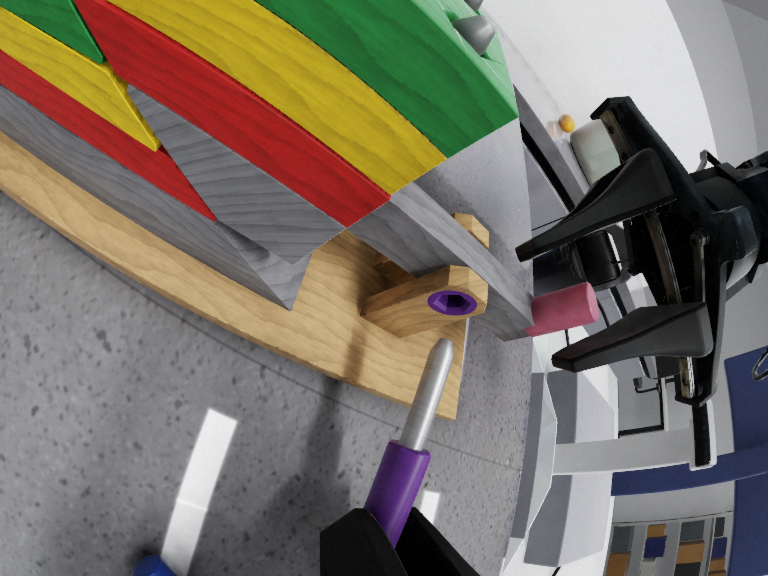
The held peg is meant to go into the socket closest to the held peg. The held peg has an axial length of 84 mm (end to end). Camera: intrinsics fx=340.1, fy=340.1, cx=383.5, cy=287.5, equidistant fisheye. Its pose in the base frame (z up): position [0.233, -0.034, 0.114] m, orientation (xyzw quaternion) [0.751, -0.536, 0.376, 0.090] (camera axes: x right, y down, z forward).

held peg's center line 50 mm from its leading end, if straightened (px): [420, 498]
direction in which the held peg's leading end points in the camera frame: [0.33, -0.91, 0.26]
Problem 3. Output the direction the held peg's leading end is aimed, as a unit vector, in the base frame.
[0.96, -0.01, 0.28]
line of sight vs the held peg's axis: 80°
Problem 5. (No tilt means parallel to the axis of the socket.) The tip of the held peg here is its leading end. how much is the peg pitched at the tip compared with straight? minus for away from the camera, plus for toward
+13°
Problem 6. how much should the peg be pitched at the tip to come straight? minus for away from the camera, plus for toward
-13°
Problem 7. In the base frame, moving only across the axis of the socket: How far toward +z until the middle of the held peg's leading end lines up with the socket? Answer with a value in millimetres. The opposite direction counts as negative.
1
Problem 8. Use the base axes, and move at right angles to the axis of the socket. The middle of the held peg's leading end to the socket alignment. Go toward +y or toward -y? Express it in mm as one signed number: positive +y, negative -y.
0
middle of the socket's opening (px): [452, 303]
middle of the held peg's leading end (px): [446, 339]
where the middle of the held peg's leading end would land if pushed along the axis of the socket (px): [450, 303]
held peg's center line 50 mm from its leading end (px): [395, 485]
